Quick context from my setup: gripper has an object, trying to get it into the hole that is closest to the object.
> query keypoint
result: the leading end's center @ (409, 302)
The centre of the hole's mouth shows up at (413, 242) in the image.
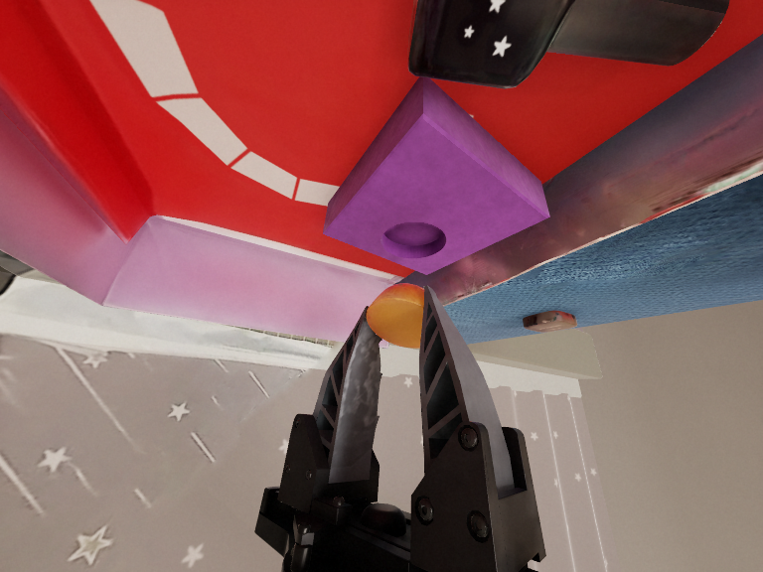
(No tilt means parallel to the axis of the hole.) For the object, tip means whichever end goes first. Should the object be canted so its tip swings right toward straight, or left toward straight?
Left
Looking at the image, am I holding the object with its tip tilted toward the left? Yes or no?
No
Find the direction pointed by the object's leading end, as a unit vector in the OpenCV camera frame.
[0.28, -0.68, 0.67]
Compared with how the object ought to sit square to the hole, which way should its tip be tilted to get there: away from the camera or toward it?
Toward it
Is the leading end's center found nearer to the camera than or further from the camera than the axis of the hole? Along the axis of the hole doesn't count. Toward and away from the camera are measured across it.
Further
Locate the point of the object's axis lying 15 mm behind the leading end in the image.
(403, 323)
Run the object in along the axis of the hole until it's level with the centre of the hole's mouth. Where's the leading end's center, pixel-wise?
(410, 245)
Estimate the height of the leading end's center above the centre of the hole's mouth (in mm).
37.4 mm
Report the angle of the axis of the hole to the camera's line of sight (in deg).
57 degrees
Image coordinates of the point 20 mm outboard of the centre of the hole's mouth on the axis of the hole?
(412, 272)
